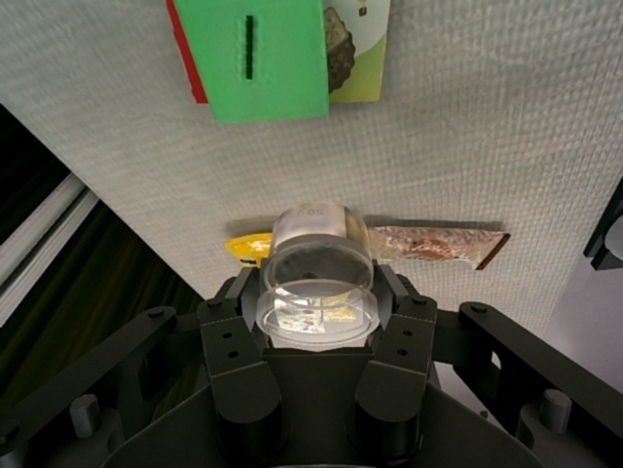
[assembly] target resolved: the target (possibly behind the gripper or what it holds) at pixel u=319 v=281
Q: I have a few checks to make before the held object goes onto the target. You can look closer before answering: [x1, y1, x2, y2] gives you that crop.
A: [260, 190, 440, 370]
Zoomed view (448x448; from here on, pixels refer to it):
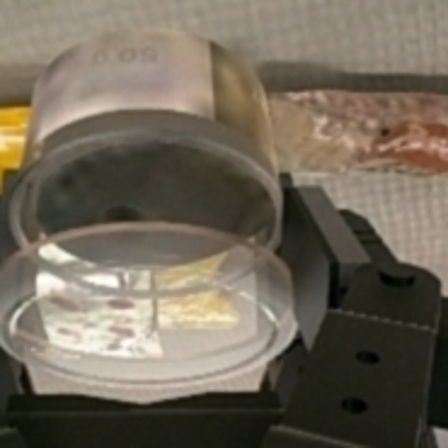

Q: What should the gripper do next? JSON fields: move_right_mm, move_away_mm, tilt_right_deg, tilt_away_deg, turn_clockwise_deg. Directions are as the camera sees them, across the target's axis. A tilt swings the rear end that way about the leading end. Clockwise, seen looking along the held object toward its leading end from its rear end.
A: {"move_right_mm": 0.6, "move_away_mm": -6.4, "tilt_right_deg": -1, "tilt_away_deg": -5, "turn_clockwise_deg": 0}

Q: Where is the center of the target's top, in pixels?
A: [147, 229]

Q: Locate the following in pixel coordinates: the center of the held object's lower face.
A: [143, 299]

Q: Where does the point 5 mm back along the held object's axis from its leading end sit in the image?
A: [143, 322]

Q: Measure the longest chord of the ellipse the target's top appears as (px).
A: 279 px

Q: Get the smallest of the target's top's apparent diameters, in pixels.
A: 166 px

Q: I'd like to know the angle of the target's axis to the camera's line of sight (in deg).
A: 55°

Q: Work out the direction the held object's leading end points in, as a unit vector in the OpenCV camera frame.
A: [0.01, -0.78, 0.63]

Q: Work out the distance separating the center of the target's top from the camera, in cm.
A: 16.7 cm

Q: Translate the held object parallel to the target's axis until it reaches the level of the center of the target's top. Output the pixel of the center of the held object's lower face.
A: [143, 246]

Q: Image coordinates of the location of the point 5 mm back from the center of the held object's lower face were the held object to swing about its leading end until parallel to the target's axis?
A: [143, 321]
